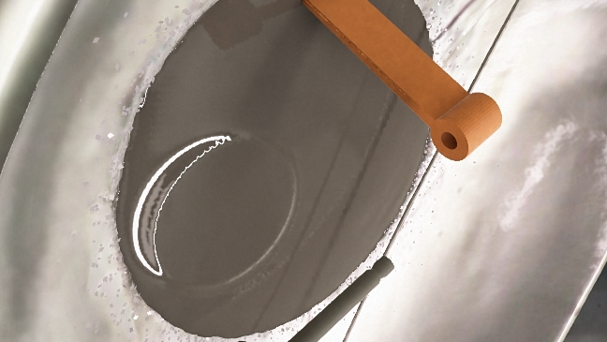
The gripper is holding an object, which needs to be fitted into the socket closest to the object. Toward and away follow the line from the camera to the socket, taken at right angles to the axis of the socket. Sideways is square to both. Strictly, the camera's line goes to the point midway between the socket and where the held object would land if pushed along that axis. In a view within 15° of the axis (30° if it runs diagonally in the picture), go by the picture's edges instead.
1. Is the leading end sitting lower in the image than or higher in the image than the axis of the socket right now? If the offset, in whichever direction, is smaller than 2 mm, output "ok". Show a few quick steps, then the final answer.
Leading end at (387, 262), socket at (449, 140)
Gap along the axis ≈ 40.1 mm
Pushed straight in, it lands at (472, 183)
Its miss has a component of 48.1 px down in the image
Scale that way ≈ 3.28 px/mm
Offset = 48.1 / 3.28 = 14.7 mm
Final answer: lower
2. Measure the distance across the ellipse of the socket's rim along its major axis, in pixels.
20 px
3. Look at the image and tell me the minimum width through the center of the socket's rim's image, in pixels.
13 px
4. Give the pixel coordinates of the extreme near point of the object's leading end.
(391, 260)
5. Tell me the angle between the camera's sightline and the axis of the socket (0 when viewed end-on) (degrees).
49 degrees
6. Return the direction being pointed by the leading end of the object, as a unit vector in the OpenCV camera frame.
[0.64, -0.56, 0.52]
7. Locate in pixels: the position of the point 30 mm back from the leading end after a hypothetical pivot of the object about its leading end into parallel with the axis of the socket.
(305, 339)
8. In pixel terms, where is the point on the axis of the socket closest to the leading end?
(357, 215)
